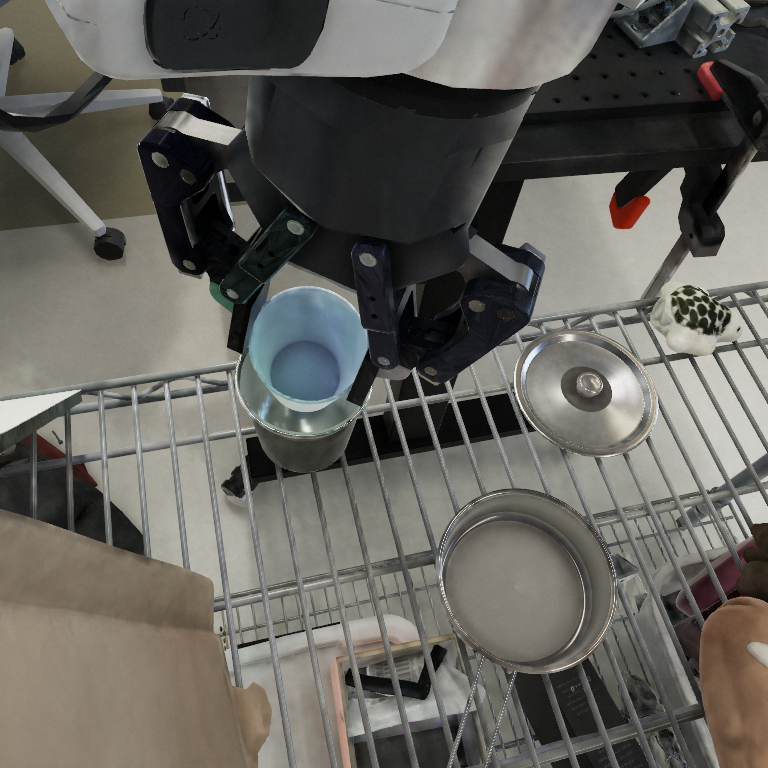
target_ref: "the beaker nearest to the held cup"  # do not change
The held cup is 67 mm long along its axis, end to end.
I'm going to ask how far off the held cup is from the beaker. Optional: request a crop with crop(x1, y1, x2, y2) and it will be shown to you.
crop(160, 170, 510, 520)
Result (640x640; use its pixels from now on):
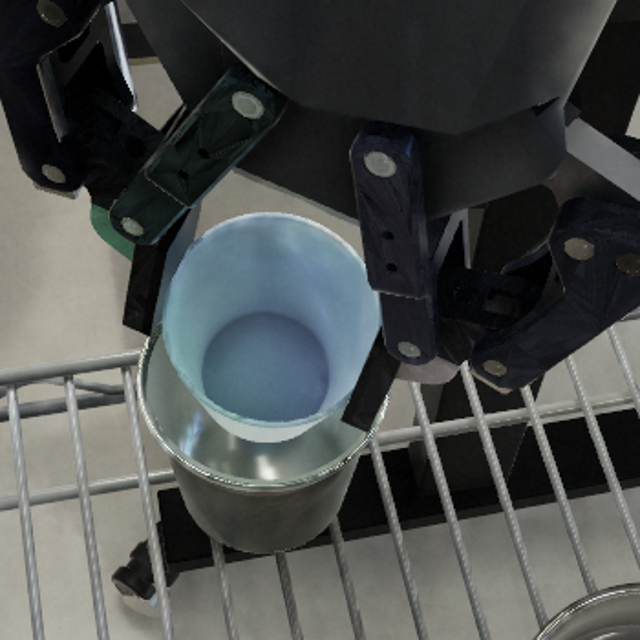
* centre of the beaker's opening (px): x=264, y=374
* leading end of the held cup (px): x=265, y=375
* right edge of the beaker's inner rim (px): x=386, y=375
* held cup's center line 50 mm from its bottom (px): x=272, y=330
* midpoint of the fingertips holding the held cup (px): x=259, y=355
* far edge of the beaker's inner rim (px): x=265, y=274
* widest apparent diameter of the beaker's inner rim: 244 px
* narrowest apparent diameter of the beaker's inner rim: 208 px
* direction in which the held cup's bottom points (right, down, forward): [-0.14, 0.21, 0.97]
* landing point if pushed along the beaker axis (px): x=265, y=388
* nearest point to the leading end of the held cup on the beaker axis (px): x=265, y=360
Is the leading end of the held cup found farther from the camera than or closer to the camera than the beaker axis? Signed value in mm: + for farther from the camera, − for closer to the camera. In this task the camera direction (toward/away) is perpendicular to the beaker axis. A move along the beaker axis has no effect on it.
-4.9
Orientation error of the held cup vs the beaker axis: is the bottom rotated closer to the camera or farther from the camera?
farther
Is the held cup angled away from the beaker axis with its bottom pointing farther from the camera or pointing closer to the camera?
farther
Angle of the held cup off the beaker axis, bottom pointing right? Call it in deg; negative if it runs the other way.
-2
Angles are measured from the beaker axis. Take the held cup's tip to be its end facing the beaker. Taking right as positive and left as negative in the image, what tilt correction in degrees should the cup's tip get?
2°
